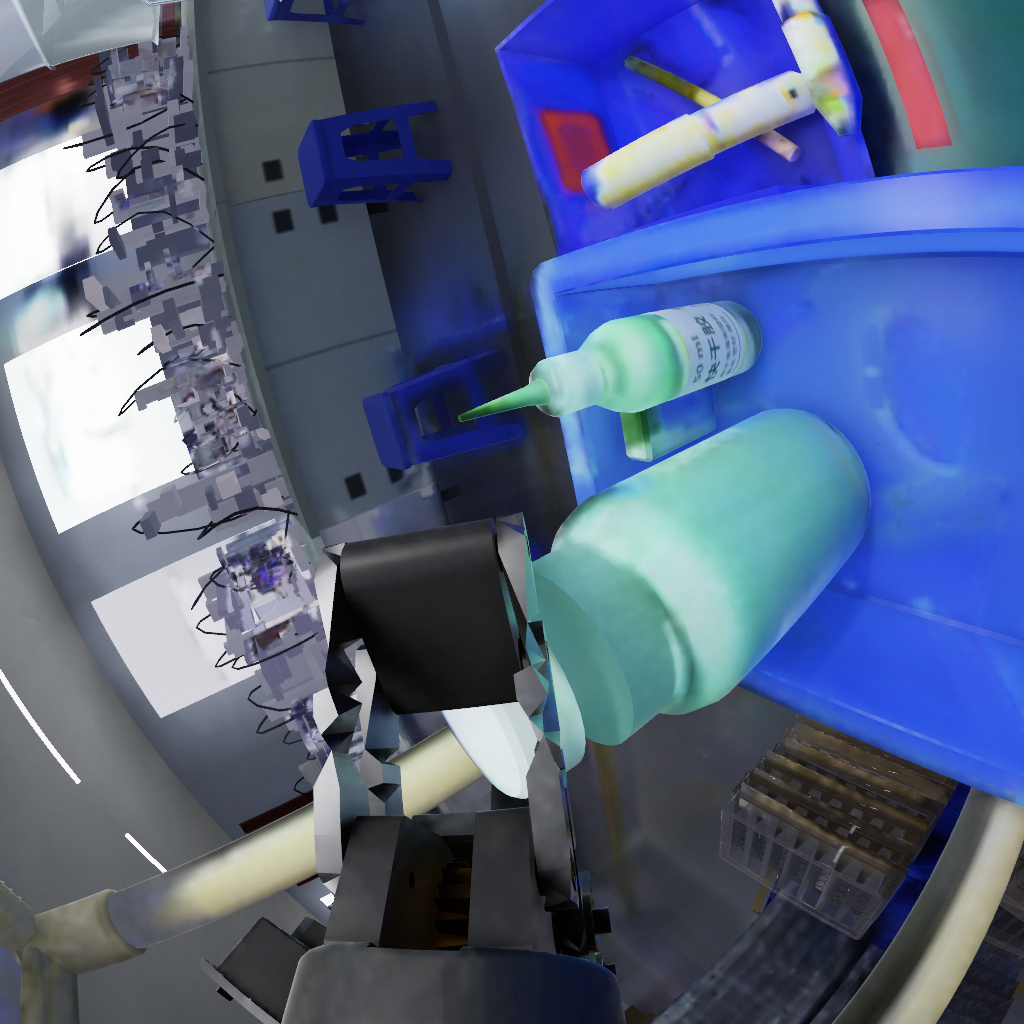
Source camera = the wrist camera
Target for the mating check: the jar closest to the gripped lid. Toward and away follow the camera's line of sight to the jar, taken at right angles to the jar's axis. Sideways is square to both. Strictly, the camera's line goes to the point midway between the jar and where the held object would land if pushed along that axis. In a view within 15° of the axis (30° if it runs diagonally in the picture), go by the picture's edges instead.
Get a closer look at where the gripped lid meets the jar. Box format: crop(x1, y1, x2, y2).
crop(400, 420, 770, 790)
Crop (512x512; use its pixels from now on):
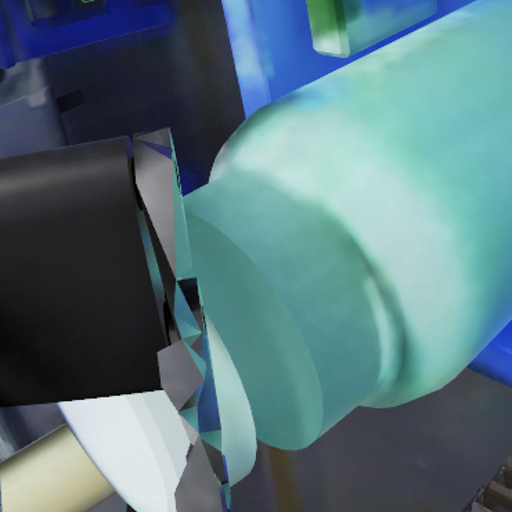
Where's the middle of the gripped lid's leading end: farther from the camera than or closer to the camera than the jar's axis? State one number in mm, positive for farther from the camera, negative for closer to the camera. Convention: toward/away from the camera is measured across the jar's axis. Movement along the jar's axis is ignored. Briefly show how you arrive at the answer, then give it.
Leading end at [157, 354], jar at [221, 335]
Gap along the axis ≈ 11.2 mm
Pushed straight on, it lands at [197, 329]
Its miss has a component of 16.8 px farther from the camera
Scale that way ≈ 1.76 px/mm
Offset = 16.8 / 1.76 = 9.5 mm
=> 9.5
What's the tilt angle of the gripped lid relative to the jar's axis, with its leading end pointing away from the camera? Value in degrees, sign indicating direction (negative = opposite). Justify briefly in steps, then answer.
If it were straight, the gripped lid would be seen about 72° from end-on
It's seen about 70° from end-on
Its rear end leans 72 - 70 = 2° closer to the camera, so its leading end points farther from the camera
=> 2
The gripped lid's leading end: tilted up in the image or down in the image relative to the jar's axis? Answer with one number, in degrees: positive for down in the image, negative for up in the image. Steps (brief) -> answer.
Leading end at [157, 354]
10 mm back along its center line: [119, 375]
If it were straight, that would be at [120, 377]
The difference has a component of 1.5 px up in the image
At about 4.59 px/mm, that's 1.5 / 4.59 = 0.3 mm
Its rear end leans asin(0.3 / 10) = 2° that way, so its leading end points down in the image
=> 2
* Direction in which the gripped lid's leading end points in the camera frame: [0.82, -0.34, 0.46]
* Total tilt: 2 deg
